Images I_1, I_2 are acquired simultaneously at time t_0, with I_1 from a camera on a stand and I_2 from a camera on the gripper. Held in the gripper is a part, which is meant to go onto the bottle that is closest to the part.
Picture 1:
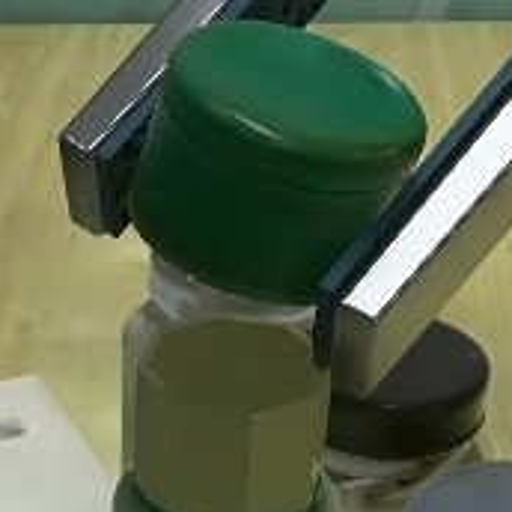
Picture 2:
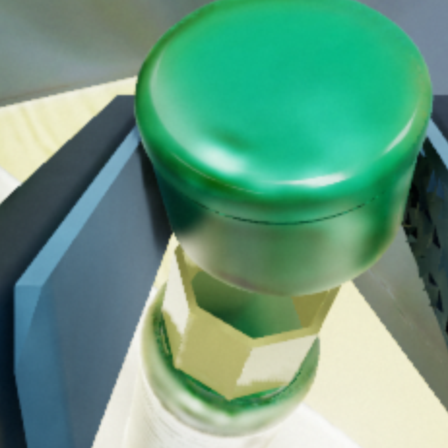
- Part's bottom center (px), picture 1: (245, 234)
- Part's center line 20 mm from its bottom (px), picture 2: (282, 90)
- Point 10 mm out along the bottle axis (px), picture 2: (273, 231)
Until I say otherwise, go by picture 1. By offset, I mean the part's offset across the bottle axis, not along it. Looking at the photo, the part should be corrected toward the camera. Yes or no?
No
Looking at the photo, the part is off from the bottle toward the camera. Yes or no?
Yes
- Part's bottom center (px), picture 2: (285, 187)
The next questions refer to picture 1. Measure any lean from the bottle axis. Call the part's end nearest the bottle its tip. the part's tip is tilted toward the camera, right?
no
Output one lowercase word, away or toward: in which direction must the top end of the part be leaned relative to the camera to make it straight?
away
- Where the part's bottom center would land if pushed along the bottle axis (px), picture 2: (256, 263)
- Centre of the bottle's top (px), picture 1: (235, 360)
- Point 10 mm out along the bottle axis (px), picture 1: (239, 299)
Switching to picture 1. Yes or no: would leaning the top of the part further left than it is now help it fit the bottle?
yes
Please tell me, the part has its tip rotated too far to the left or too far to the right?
Too far to the left.
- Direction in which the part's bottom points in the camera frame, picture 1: [-0.22, 0.70, 0.68]
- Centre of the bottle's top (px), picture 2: (259, 266)
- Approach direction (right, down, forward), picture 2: [-0.22, 0.69, 0.69]
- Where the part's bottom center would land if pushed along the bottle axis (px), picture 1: (237, 363)
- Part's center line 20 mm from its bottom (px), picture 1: (294, 103)
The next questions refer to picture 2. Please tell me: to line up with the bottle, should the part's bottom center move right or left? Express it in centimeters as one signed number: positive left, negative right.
-0.06
